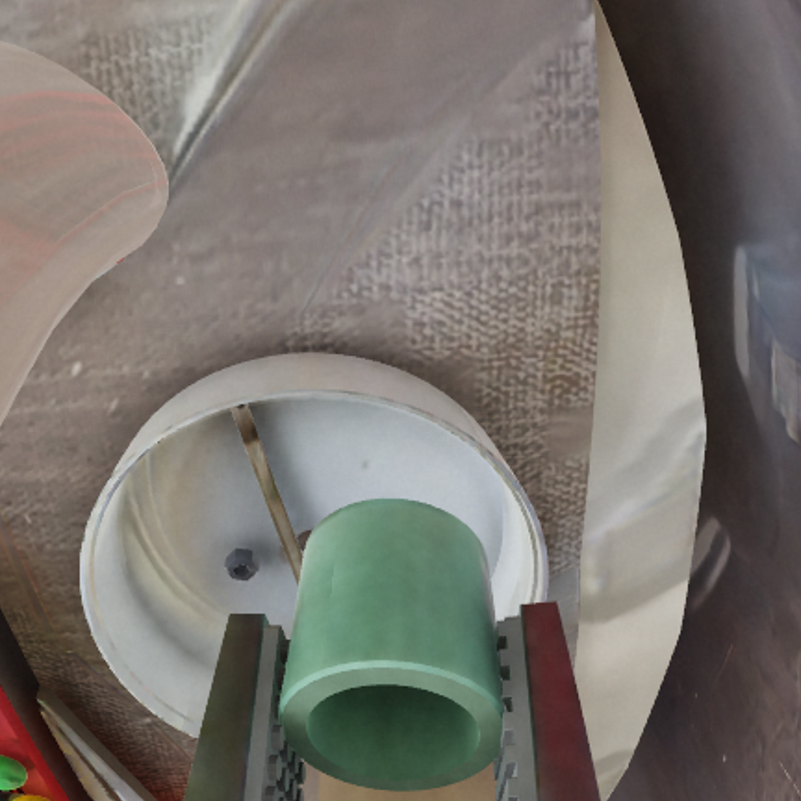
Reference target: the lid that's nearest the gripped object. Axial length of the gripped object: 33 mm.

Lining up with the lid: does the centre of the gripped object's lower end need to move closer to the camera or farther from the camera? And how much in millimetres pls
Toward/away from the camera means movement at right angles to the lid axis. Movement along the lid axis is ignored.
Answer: 25.1 mm farther
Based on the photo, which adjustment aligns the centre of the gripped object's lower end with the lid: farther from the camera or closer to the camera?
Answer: Farther
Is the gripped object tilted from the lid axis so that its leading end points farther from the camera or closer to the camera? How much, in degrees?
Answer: 6° closer
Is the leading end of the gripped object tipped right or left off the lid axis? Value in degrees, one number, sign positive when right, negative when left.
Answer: 6
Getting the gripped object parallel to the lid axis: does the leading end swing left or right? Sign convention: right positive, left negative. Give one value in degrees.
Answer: -6
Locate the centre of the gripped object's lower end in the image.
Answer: [396, 563]
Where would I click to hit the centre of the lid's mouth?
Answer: [312, 612]
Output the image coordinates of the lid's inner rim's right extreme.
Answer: [542, 592]
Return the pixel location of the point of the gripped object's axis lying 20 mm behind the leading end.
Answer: [394, 662]
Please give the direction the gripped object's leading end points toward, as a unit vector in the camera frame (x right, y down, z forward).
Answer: [0.07, -0.48, 0.87]
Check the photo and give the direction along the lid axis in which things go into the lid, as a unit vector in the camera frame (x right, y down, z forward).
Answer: [-0.03, -0.39, 0.92]
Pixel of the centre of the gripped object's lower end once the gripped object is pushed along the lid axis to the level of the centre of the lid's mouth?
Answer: [385, 498]
